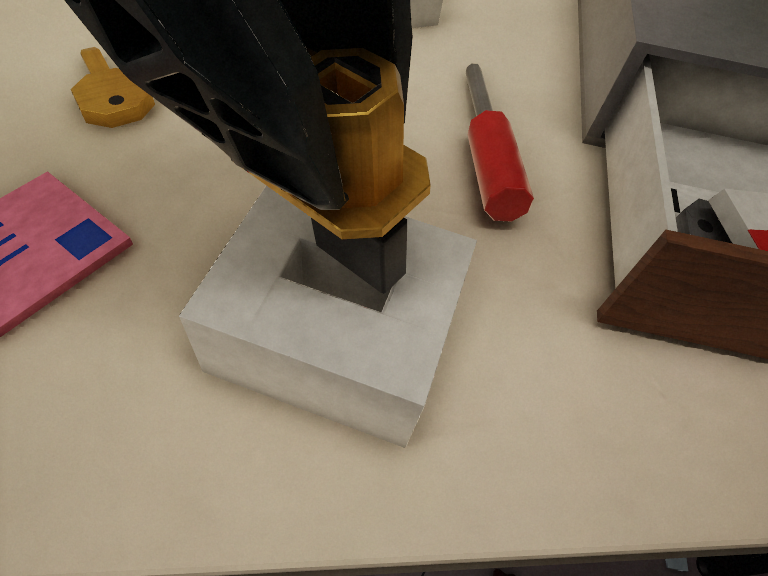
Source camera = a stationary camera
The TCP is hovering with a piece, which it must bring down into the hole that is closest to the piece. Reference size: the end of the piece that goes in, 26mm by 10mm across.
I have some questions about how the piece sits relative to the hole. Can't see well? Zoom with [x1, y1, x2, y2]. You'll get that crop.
[210, 0, 610, 400]
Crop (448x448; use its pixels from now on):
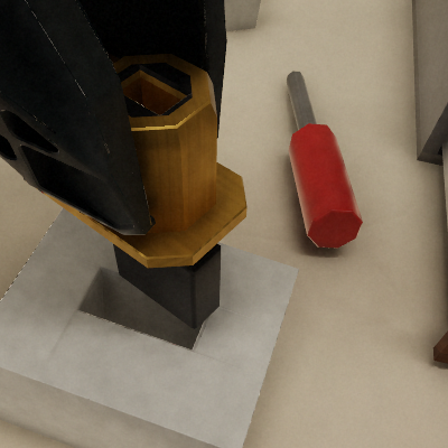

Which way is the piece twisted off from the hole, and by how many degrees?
Clockwise, 22°

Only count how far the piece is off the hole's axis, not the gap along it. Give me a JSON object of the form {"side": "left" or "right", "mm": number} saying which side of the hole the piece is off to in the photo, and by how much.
{"side": "right", "mm": 5}

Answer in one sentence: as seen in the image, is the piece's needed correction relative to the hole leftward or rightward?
Its needed correction is leftward.

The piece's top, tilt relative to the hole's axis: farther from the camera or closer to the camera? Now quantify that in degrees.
1 degree closer

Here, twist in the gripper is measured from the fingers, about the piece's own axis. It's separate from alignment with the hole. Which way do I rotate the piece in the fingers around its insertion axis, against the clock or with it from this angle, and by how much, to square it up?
Against the clock, 14°

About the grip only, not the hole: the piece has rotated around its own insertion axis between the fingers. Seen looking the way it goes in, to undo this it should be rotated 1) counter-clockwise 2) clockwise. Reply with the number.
1

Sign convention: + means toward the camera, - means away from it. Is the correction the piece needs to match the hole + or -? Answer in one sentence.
The correction is +.

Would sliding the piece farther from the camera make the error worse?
Yes

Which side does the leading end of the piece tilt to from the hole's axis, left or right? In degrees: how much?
7 degrees right

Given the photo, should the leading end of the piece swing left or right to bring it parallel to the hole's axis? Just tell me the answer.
left
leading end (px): (168, 290)
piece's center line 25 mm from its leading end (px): (161, 220)
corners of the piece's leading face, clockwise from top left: (116, 275), (144, 251), (222, 305), (194, 332)
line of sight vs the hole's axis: 35 degrees
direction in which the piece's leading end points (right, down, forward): [0.02, 0.54, 0.84]
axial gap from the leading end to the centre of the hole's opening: 3 mm
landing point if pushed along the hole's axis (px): (167, 297)
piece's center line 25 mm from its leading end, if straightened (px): (176, 220)
